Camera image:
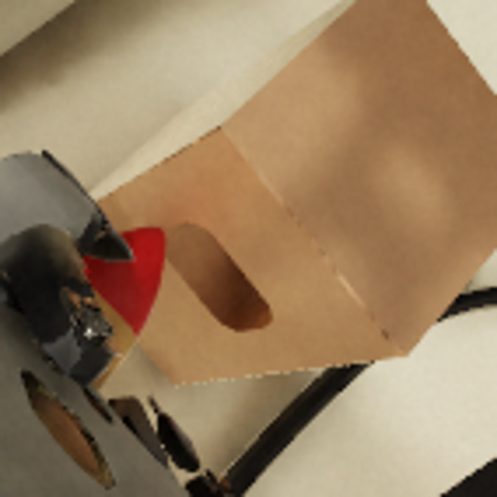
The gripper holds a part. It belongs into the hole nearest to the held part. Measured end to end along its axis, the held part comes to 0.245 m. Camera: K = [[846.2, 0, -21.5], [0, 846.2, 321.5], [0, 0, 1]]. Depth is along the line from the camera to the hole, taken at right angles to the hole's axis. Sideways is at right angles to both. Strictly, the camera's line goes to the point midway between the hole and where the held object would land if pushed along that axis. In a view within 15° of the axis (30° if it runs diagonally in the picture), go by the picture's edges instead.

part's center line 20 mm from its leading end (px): (105, 292)
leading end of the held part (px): (159, 231)
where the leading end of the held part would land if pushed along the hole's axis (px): (161, 228)
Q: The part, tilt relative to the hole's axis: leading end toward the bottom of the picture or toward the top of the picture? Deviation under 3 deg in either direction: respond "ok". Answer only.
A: up
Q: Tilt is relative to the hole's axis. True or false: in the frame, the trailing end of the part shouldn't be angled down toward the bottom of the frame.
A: True
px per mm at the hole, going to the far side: 2.5
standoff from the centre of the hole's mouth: 0.9 mm
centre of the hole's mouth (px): (213, 278)
